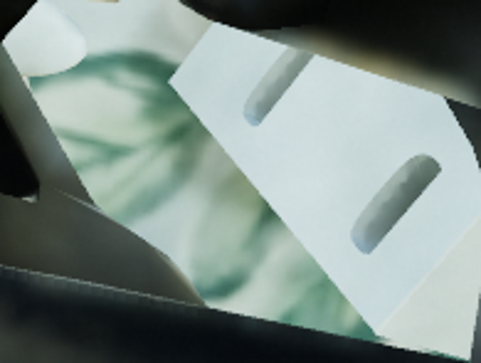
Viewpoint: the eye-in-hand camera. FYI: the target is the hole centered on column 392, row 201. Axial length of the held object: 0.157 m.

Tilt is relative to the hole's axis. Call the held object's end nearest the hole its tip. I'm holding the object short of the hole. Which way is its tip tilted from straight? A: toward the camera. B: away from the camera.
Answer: A
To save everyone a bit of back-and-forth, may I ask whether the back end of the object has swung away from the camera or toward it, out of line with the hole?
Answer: Away
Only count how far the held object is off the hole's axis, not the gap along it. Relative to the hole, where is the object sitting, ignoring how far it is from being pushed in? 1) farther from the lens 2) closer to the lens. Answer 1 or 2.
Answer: 1
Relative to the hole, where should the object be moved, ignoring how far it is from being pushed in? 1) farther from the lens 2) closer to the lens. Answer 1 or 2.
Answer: 2
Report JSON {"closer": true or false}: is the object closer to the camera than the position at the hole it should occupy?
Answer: {"closer": false}
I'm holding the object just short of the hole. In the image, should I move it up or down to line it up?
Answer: down
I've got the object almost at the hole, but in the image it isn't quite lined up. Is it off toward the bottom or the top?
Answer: top
